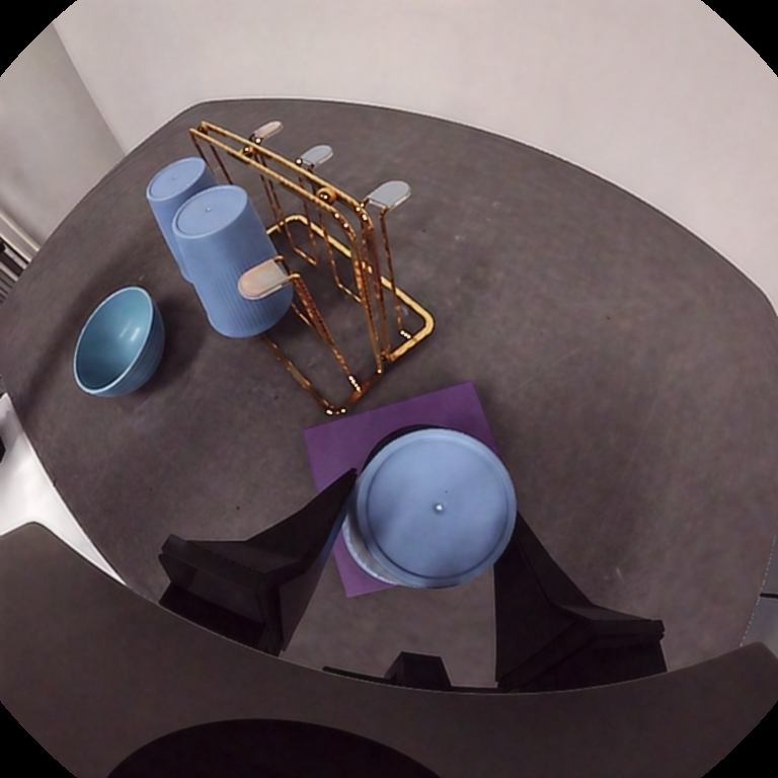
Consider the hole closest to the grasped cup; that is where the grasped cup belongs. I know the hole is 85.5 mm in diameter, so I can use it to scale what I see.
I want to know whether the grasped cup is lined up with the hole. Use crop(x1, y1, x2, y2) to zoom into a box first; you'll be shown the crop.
crop(280, 410, 580, 710)
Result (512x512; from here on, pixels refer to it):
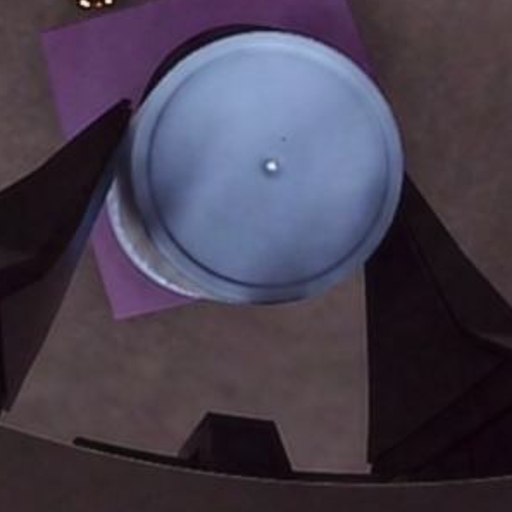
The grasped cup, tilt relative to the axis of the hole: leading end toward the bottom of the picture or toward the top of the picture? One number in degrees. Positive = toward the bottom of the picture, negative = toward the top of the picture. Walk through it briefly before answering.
Leading end at (218, 189)
50 mm back along its center line: (235, 182)
If it were straight, that would be at (221, 195)
The difference has a component of 13.2 px toward the top of the picture
At about 3.34 px/mm, that's 13.2 / 3.34 = 4.0 mm
Its top leans asin(4.0 / 50) = 5° that way, so its leading end points toward the bottom of the picture
Answer: 5
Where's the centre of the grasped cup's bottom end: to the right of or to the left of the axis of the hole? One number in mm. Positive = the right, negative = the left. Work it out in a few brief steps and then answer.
Leading end at (218, 189), hole at (244, 128)
Gap along the axis ≈ 8.1 mm
Pushed straight in, it lands at (218, 188)
Its miss has a component of 27.0 px to the left
Scale that way ≈ 2.55 px/mm
Offset = 27.0 / 2.55 = 10.6 mm
Answer: -10.6
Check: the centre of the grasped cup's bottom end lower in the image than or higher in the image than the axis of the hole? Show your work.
Leading end at (218, 189), hole at (244, 128)
Gap along the axis ≈ 8.1 mm
Pushed straight in, it lands at (218, 188)
Its miss has a component of 59.8 px toward the bottom of the picture
Scale that way ≈ 2.52 px/mm
Offset = 59.8 / 2.52 = 23.7 mm
Answer: Lower
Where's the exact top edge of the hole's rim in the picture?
(242, 23)
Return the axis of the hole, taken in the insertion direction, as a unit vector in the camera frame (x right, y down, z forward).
[0.04, 0.34, 0.94]
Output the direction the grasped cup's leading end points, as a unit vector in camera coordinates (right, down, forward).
[-0.04, 0.41, 0.91]
